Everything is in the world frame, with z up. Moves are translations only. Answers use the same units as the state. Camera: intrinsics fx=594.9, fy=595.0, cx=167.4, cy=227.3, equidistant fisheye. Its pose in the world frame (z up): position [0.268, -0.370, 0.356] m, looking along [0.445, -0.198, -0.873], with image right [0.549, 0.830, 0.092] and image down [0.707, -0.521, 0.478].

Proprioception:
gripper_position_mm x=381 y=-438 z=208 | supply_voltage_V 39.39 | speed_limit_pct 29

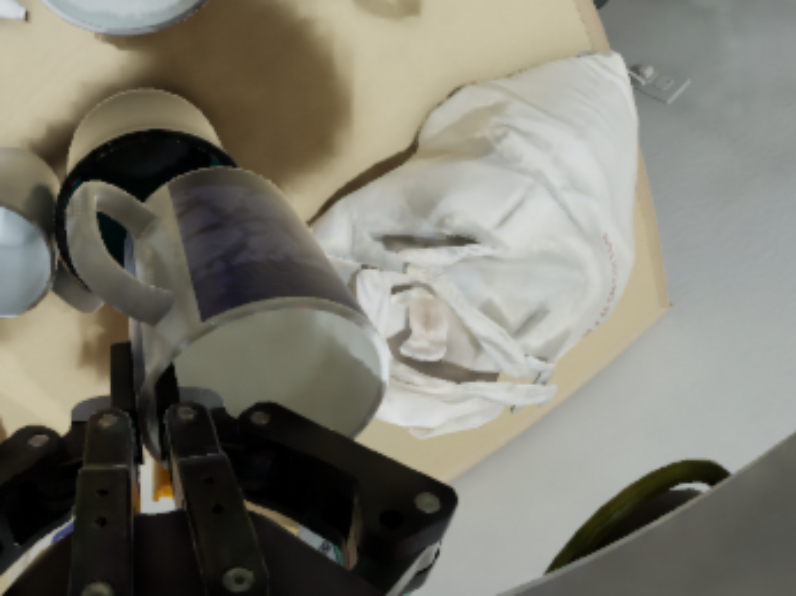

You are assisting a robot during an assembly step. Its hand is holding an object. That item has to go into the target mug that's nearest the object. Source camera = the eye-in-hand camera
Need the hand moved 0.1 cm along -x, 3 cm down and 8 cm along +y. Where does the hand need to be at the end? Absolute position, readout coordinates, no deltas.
x=380 y=-358 z=178
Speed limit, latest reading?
29%
